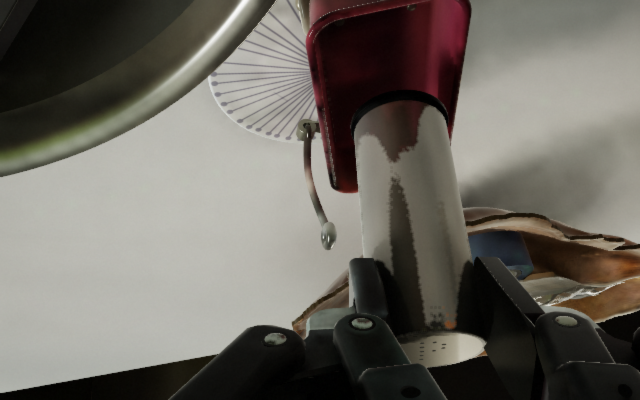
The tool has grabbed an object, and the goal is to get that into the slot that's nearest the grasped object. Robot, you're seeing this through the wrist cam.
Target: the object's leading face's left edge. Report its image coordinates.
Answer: (351, 132)
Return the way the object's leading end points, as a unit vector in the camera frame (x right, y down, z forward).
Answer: [-0.03, -0.84, 0.54]
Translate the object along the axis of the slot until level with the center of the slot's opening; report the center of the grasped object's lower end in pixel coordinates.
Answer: (395, 112)
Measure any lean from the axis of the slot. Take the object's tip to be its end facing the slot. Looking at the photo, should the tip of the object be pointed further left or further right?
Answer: It should be pointed further left.
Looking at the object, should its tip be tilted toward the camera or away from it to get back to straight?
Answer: toward
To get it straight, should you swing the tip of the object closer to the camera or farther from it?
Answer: closer
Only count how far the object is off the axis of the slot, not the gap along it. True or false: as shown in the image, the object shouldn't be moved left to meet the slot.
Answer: False
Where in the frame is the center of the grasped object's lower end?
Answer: (398, 122)
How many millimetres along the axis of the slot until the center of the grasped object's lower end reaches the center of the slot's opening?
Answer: 4.3 mm
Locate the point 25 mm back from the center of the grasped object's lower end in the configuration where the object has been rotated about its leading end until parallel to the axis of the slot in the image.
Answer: (416, 182)
